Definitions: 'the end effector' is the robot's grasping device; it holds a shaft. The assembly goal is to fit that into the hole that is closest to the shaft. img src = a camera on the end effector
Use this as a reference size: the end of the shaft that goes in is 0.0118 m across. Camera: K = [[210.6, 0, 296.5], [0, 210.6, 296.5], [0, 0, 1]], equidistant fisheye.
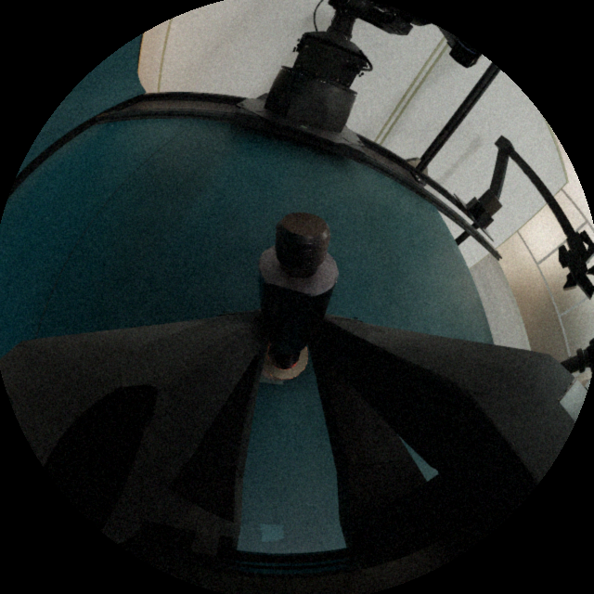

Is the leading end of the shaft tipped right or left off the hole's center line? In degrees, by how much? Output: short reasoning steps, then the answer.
Leading end at (286, 356)
50 mm back along its center line: (297, 279)
If it were straight, that would be at (343, 312)
The difference has a component of 42.1 px left
At about 3.63 px/mm, that's 42.1 / 3.63 = 11.6 mm
Its back end leans asin(11.6 / 50) = 13° that way, so its leading end points right
Final answer: 13 deg right

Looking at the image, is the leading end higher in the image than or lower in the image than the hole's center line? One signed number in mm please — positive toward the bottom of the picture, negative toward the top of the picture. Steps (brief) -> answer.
Leading end at (286, 356), hole at (283, 353)
Gap along the axis ≈ 4.5 mm
Pushed straight in, it lands at (283, 357)
Its miss has a component of 4.4 px toward the bottom of the picture
Scale that way ≈ 2.03 px/mm
Offset = 4.4 / 2.03 = 2.2 mm
Final answer: 2.2

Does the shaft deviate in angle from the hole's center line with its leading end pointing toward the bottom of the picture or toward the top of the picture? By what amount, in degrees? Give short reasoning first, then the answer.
Leading end at (286, 356)
50 mm back along its center line: (297, 279)
If it were straight, that would be at (343, 312)
The difference has a component of 30.3 px toward the top of the picture
At about 3.45 px/mm, that's 30.3 / 3.45 = 8.8 mm
Its back end leans asin(8.8 / 50) = 10° that way, so its leading end points toward the bottom of the picture
Final answer: 10 deg down
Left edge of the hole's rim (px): (268, 352)
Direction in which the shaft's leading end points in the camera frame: [-0.10, 0.63, 0.77]
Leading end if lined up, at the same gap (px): (286, 351)
